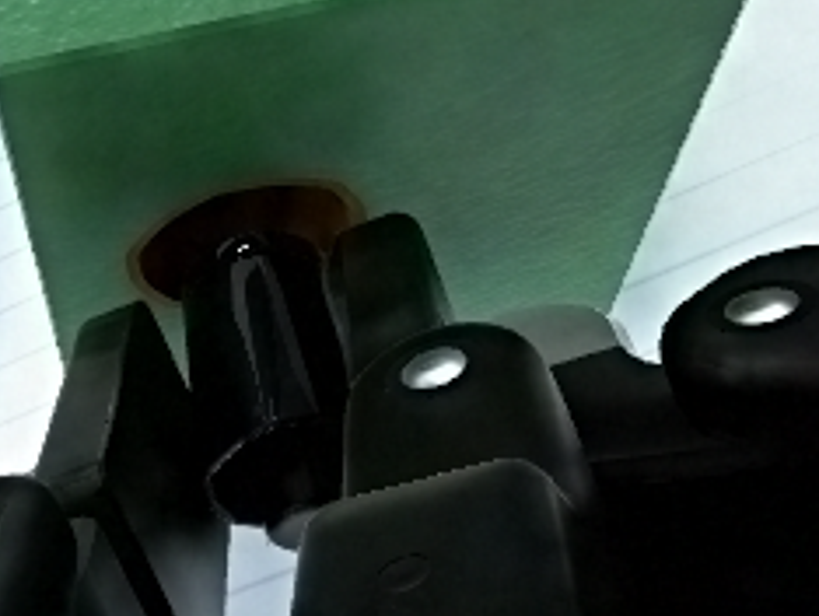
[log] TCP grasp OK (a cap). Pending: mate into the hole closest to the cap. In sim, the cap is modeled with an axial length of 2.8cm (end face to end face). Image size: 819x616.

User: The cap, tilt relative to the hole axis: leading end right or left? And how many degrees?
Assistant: 1° right
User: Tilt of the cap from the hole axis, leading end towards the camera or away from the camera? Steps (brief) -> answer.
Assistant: Leading end at x=253, y=278
20 mm back along its center line: x=296, y=449
If it were straight, that would be at x=306, y=465
The difference has a component of 14.6 px towards the camera
At about 4.0 px/mm, that's 14.6 / 4.0 = 3.6 mm
Its rear end leans asin(3.6 / 20) = 10° that way, so its leading end points away from the camera
So: away
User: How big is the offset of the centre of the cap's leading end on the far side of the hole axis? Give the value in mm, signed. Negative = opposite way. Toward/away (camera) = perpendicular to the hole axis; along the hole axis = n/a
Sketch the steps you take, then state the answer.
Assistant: Leading end at x=253, y=278, hole at x=247, y=247
Gap along the axis ≈ 2.1 mm
Pushed straight in, it lands at x=248, y=260
Its miss has a component of 12.9 px away from the camera
Scale that way ≈ 4.83 px/mm
Offset = 12.9 / 4.83 = 2.7 mm
So: 2.7
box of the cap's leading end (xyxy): [179, 227, 328, 325]
